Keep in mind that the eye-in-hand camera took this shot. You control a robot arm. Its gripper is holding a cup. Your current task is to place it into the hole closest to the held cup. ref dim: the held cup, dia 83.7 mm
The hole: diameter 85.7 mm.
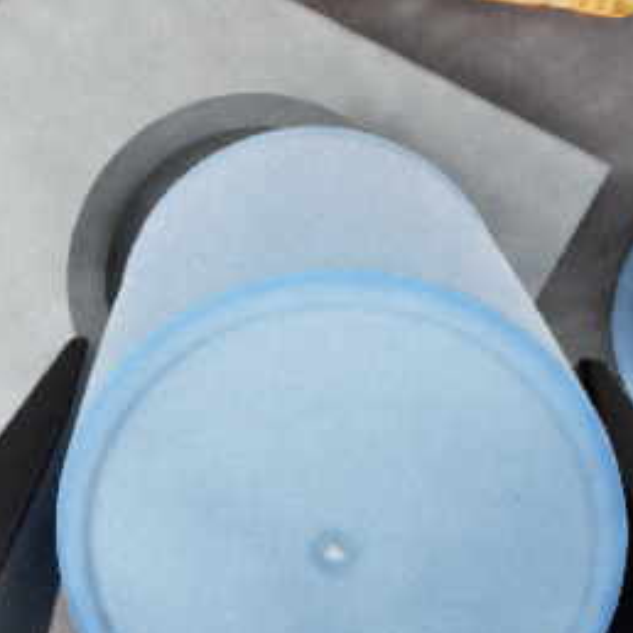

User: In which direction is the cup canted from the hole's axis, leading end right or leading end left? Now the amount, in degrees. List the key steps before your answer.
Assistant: Leading end at (310, 323)
50 mm back along its center line: (317, 388)
If it were straight, that would be at (312, 334)
The difference has a component of 4.8 px right
At about 6.23 px/mm, that's 4.8 / 6.23 = 0.8 mm
Its rear end leans asin(0.8 / 50) = 1° that way, so its leading end points left
Final answer: left, 1°
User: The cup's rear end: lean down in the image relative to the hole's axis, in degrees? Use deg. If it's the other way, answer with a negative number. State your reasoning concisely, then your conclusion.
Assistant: Leading end at (310, 323)
50 mm back along its center line: (317, 388)
If it were straight, that would be at (312, 334)
The difference has a component of 54.3 px down in the image
At about 6.19 px/mm, that's 54.3 / 6.19 = 8.8 mm
Its rear end leans asin(8.8 / 50) = 10° that way, so its leading end points up in the image
Final answer: +10
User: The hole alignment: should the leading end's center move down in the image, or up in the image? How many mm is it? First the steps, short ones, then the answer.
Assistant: Leading end at (310, 323), hole at (248, 280)
Gap along the axis ≈ 10.0 mm
Pushed straight in, it lands at (309, 322)
Its miss has a component of 41.4 px down in the image
Scale that way ≈ 4.35 px/mm
Offset = 41.4 / 4.35 = 9.5 mm
Final answer: up, 9.5 mm
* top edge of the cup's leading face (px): (311, 126)
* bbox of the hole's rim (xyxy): [66, 93, 438, 465]
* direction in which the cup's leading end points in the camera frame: [0.07, -0.22, 0.97]
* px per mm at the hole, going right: 4.3
